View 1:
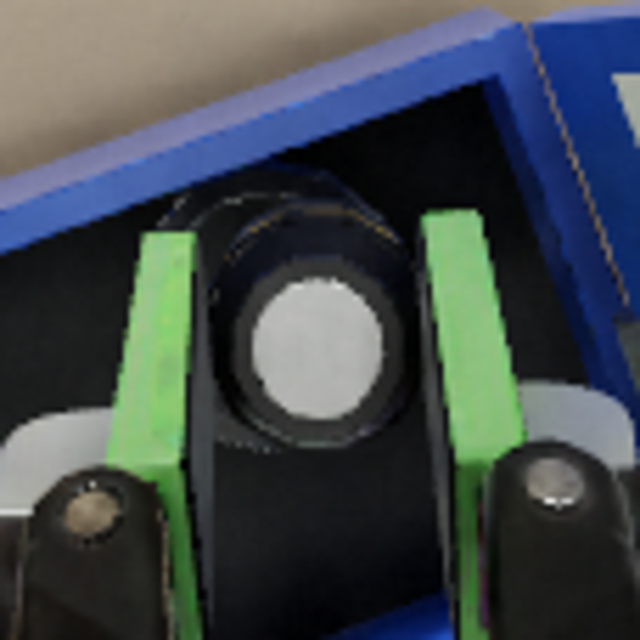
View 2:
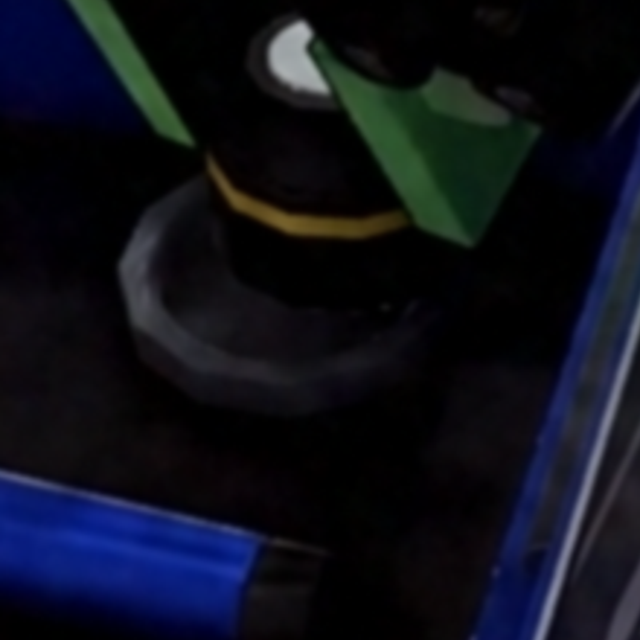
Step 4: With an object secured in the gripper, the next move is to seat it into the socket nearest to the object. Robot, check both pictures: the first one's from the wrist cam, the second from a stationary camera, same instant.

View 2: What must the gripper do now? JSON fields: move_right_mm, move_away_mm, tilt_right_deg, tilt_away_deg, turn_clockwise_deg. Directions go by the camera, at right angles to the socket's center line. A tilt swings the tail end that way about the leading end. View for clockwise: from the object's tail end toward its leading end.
{"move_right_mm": -6.4, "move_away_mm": 2.8, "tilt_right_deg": -4, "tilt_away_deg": -4, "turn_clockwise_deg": 0}
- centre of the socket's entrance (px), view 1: (270, 308)
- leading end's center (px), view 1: (317, 306)
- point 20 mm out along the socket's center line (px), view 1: (263, 358)
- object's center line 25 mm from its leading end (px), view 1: (317, 349)
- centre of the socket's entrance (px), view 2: (288, 259)
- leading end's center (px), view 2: (343, 236)
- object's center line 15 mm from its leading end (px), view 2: (340, 128)
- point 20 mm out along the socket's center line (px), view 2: (270, 127)
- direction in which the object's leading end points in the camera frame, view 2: [0.13, 0.83, 0.55]
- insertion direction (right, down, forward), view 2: [0.20, 0.77, 0.60]
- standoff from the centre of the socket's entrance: 0.5 cm
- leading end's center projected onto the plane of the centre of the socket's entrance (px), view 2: (347, 271)
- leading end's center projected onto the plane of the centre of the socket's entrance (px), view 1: (317, 294)
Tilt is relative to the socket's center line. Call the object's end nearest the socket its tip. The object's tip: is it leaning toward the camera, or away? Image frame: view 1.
away
